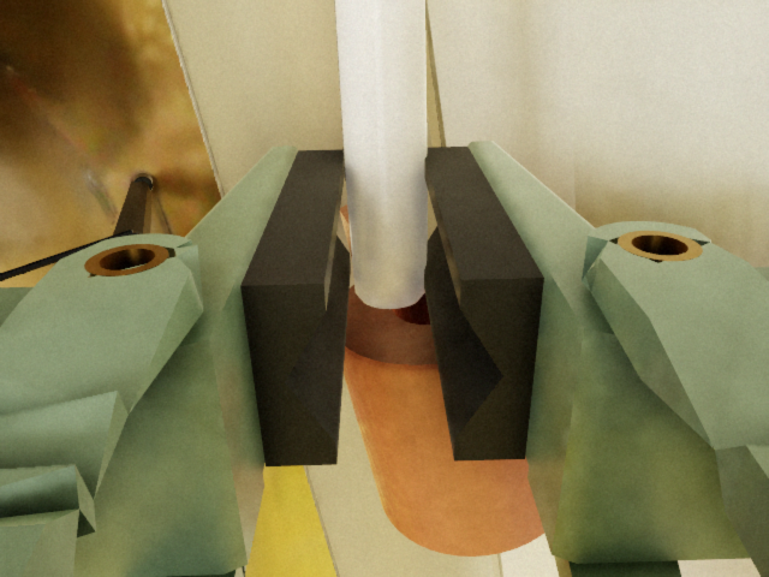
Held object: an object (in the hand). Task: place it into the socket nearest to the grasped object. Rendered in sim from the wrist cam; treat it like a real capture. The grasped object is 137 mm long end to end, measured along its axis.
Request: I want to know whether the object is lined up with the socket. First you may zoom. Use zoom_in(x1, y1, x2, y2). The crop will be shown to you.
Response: zoom_in(90, 130, 520, 560)
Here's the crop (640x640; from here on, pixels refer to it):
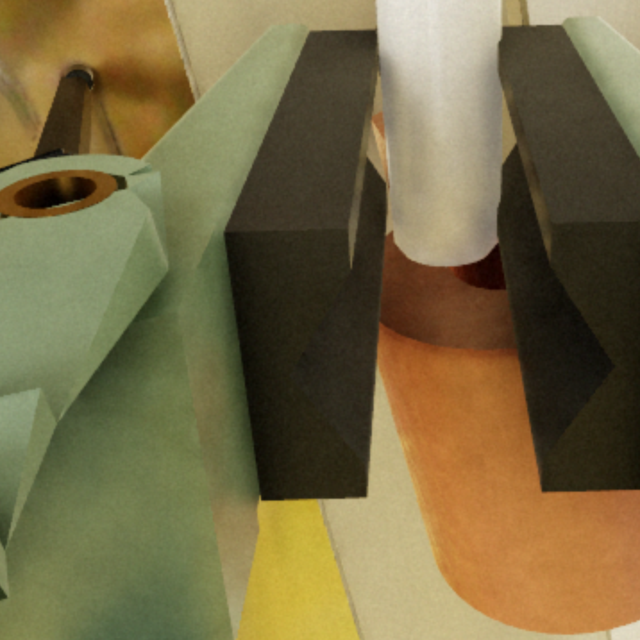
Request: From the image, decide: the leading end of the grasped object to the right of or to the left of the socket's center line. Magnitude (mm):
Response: 8.4 mm left
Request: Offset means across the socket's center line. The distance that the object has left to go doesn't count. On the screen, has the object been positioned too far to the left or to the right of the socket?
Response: It has been positioned too far to the left.
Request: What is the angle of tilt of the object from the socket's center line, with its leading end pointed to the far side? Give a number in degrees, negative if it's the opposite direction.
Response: -4.8
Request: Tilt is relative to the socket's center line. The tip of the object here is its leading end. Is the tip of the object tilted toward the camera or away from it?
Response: toward
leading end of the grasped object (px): [447, 249]
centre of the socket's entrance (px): [522, 249]
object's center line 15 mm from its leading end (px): [443, 122]
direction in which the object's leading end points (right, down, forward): [0.04, 0.92, 0.39]
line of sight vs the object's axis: 66.5 degrees
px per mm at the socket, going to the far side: 4.3
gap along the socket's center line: 2.0 mm
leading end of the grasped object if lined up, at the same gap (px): [519, 234]
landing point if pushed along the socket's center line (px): [451, 263]
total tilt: 10.8 degrees
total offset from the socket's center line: 8.4 mm
